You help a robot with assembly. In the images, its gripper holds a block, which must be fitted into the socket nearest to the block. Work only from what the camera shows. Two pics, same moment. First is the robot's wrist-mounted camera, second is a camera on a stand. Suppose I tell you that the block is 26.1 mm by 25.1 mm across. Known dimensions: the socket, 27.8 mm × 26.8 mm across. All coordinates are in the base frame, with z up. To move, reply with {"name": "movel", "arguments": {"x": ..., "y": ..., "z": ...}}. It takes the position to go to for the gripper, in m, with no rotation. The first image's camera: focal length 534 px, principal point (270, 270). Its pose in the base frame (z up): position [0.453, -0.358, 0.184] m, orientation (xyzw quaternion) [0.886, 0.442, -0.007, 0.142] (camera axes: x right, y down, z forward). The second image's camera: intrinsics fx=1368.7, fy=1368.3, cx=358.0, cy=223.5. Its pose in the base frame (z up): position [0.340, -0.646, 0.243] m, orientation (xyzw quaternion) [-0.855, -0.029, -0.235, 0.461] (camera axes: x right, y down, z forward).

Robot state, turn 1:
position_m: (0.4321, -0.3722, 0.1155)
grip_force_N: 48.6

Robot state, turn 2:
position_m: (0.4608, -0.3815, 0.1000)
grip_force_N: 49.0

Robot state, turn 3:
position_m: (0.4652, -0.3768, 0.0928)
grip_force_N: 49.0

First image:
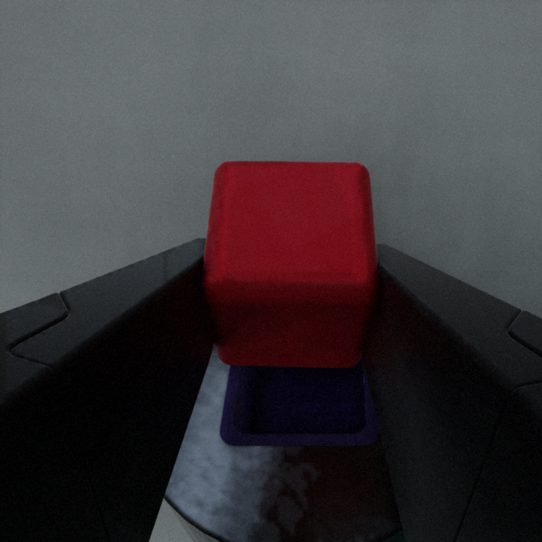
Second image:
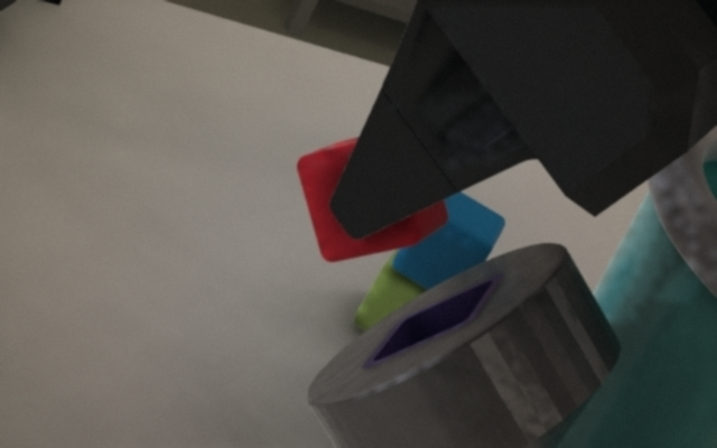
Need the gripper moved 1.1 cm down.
{"name": "movel", "arguments": {"x": 0.4652, "y": -0.3768, "z": 0.0818}}
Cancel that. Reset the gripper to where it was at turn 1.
{"name": "movel", "arguments": {"x": 0.4321, "y": -0.3722, "z": 0.1155}}
